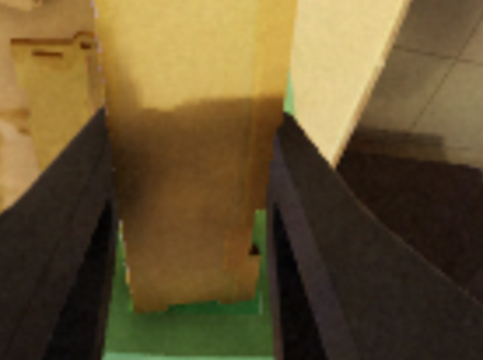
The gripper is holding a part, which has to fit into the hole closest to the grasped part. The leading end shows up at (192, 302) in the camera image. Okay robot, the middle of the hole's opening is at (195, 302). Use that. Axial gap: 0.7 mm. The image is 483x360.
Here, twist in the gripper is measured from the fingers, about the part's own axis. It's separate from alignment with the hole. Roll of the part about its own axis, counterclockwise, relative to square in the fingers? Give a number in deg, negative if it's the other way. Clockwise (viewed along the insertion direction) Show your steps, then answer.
Across its leading end, its midline runs from (131, 307) to (252, 294)
Square in the fingers, that would run from (131, 299) to (253, 302)
So it's rolled about 9° counterclockwise
Answer: 9
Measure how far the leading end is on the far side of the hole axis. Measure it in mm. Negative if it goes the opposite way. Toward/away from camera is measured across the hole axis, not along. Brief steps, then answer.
Leading end at (192, 302), hole at (195, 302)
Gap along the axis ≈ 0.7 mm
Pushed straight in, it lands at (192, 303)
Its miss has a component of 1.5 px to the near side
Scale that way ≈ 3.85 px/mm
Offset = 1.5 / 3.85 = 0.4 mm
Answer: -0.4
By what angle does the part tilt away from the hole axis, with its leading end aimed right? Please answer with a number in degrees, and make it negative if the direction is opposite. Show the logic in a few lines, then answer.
Leading end at (192, 302)
50 mm back along its center line: (194, 162)
If it were straight, that would be at (190, 158)
The difference has a component of 3.3 px right
At about 6.29 px/mm, that's 3.3 / 6.29 = 0.5 mm
Its back end leans asin(0.5 / 50) = 1° that way, so its leading end points left
Answer: -1
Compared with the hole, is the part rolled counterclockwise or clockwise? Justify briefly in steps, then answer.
Across its leading end, its midline runs from (131, 307) to (252, 294)
Matched to the hole, that would run from (131, 298) to (253, 303)
So it's rolled about 10° counterclockwise
Answer: Counterclockwise
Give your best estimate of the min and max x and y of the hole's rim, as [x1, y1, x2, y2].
[127, 287, 262, 314]
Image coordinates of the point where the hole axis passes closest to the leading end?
(195, 300)
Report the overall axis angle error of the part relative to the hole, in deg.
1°
